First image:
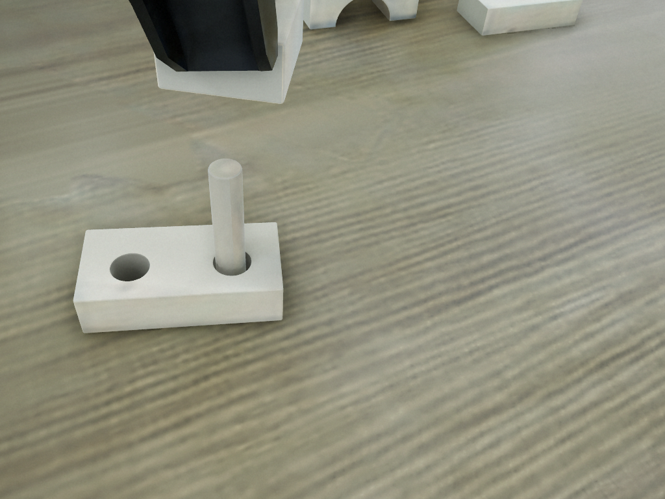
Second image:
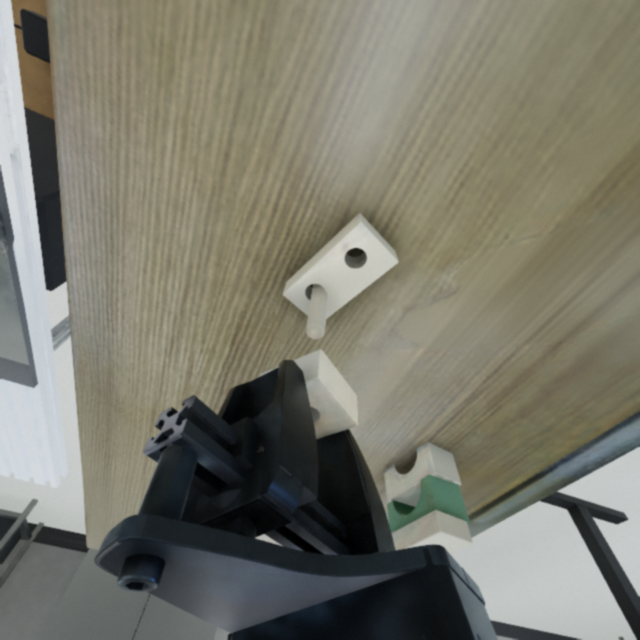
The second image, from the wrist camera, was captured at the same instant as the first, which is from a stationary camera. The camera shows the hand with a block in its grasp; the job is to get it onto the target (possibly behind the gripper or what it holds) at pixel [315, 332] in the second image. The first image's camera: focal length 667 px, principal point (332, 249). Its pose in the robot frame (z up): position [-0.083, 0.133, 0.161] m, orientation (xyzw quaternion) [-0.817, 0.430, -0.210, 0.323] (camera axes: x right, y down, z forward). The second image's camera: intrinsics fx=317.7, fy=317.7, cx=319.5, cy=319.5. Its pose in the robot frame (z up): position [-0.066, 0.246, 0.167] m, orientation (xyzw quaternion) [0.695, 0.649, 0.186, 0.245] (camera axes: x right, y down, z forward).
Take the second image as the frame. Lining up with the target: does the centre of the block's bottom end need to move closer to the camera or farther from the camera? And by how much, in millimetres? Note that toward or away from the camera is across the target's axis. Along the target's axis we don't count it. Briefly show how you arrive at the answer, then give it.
The second image: leading end at (309, 384), target at (315, 332)
The first image: leading end at (234, 64), target at (225, 167)
Let g be the gap along the axis, d the offset away from the second image's camera, and s the offset to the right in the second image
s ≈ 0.3 mm
In the second image it looks 21.6 mm out along the axis: 0.62 g + 0.79 d = 21.6
In the first image it looks 3.6 mm across the axis (right is positive): 0.79 d - 0.61 s = 3.6
Solving: g = 28.7 mm, d = 4.8 mm
=> 4.8 mm closer
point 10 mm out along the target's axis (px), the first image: (223, 136)
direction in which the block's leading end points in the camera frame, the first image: [-0.07, 0.71, 0.70]
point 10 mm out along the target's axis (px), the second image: (313, 346)
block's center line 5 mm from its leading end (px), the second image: (308, 394)
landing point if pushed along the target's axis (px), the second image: (314, 340)
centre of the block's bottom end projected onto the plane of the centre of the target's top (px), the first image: (238, 159)
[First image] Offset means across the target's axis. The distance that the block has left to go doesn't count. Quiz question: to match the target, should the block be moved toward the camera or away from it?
Toward it
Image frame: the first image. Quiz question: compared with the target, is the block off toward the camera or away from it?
Away from it
